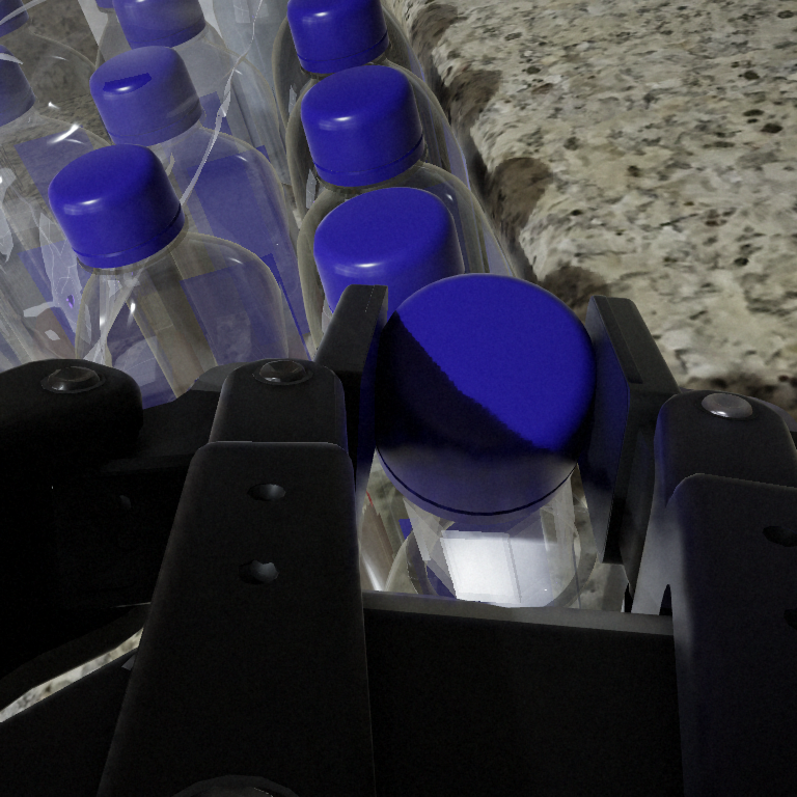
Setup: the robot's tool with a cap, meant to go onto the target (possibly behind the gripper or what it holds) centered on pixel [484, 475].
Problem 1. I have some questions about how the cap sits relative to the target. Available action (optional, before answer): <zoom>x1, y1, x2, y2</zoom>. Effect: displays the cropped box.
<zoom>280, 280, 620, 620</zoom>
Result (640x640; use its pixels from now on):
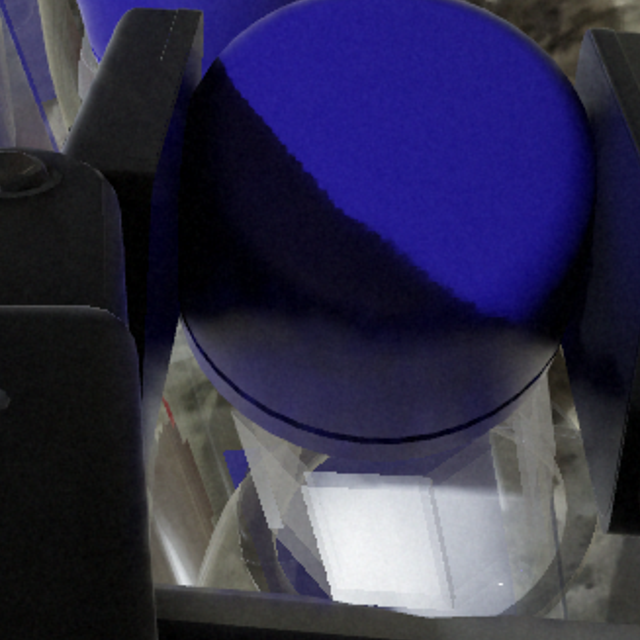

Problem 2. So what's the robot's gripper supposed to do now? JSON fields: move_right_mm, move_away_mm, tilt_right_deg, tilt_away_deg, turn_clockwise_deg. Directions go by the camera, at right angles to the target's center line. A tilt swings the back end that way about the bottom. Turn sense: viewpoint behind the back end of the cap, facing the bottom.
{"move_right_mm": -0.3, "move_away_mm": -2.8, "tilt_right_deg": -10, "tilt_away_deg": 16, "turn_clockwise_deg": 0}
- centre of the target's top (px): (386, 368)
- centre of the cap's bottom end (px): (370, 280)
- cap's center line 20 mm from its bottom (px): (390, 136)
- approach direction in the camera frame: [0.21, 0.70, 0.68]
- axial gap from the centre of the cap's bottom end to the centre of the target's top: 7 mm
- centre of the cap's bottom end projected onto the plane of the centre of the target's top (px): (383, 341)
